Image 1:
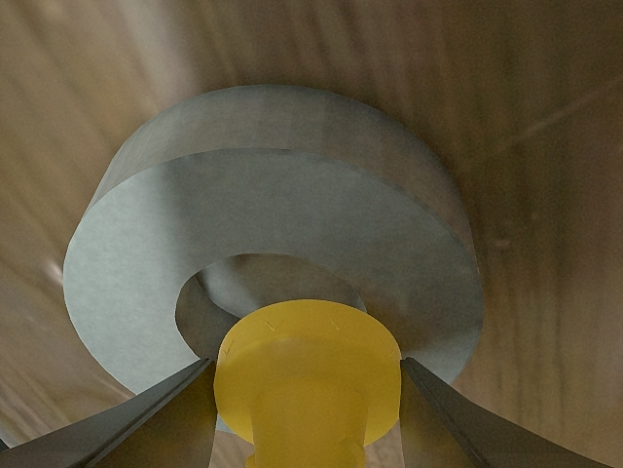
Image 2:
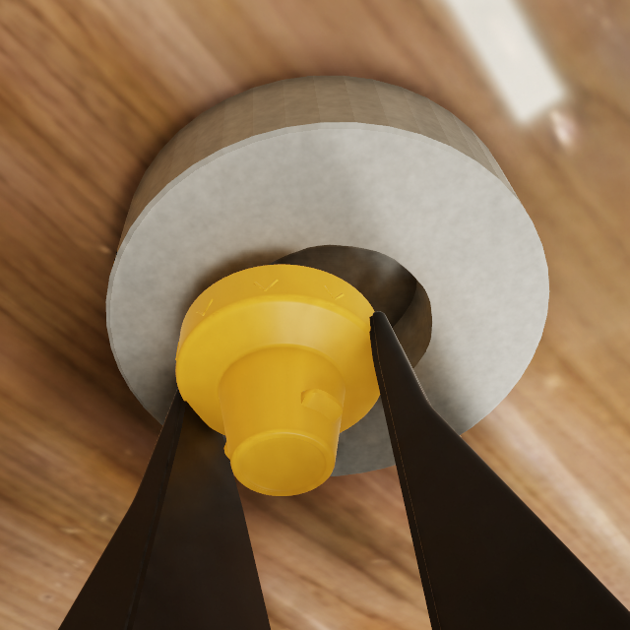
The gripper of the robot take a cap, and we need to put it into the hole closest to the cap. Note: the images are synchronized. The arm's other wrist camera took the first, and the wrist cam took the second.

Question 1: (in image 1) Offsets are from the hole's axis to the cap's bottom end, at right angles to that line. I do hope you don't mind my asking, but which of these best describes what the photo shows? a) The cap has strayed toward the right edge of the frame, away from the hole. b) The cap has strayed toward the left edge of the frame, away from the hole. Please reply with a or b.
a
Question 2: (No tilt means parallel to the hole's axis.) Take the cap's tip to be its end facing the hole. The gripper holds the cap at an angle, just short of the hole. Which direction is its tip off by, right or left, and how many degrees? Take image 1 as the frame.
Left, 2 degrees
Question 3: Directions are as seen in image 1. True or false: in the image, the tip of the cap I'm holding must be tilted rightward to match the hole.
True
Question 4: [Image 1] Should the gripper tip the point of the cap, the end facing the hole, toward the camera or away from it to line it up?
Toward the camera
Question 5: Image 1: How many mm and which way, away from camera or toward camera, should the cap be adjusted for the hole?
5.3 mm toward the camera.
